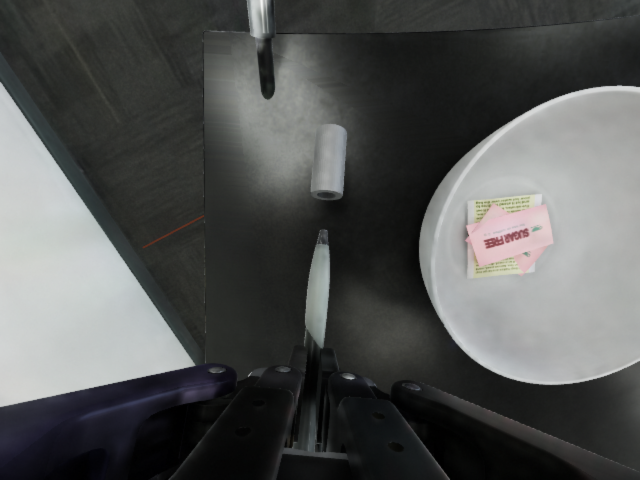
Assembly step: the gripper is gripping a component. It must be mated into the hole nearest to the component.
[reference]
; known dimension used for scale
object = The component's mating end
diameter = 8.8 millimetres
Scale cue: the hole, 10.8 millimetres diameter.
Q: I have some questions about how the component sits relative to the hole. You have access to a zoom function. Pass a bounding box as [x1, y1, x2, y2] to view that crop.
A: [250, 150, 410, 310]
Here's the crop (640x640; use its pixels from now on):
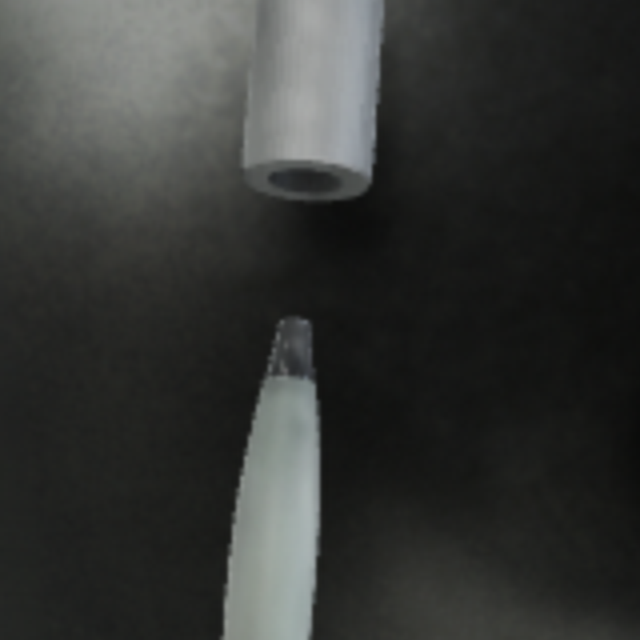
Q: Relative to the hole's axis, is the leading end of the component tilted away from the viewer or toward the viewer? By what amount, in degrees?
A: Away, 6°
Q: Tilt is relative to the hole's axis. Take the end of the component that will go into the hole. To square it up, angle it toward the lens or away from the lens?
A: Toward the lens
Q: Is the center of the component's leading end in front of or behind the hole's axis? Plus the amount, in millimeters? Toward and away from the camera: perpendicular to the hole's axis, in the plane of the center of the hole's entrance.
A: In front, 5.7 mm
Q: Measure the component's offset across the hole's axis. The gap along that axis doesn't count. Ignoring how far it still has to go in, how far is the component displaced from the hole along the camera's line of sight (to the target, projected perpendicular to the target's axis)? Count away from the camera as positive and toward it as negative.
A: -5.7 mm
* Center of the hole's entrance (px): (306, 181)
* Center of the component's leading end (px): (295, 321)
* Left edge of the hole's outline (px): (267, 178)
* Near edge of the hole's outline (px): (306, 168)
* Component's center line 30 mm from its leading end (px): (273, 550)
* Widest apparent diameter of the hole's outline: 77 px
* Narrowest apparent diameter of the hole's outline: 24 px
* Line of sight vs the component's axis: 74°
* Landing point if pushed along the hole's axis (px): (307, 168)
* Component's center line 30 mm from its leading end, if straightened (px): (278, 550)
